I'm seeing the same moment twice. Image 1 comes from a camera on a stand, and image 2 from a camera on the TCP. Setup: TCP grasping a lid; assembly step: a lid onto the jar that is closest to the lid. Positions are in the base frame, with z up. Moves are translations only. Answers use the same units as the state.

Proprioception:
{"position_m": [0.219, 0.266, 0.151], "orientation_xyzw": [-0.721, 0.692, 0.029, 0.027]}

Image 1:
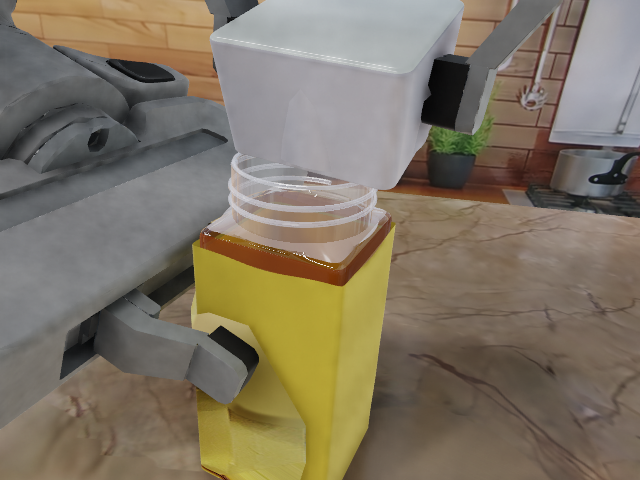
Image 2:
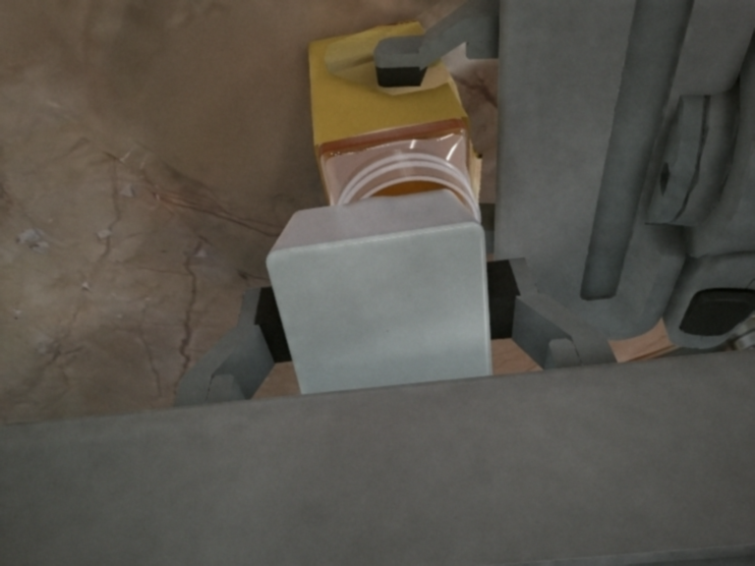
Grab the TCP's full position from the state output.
[0.219, 0.266, 0.151]
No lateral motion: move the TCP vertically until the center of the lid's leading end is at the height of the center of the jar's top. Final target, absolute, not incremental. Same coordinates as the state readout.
[0.219, 0.266, 0.139]
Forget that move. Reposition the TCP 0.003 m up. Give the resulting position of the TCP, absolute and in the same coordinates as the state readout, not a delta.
[0.219, 0.266, 0.154]
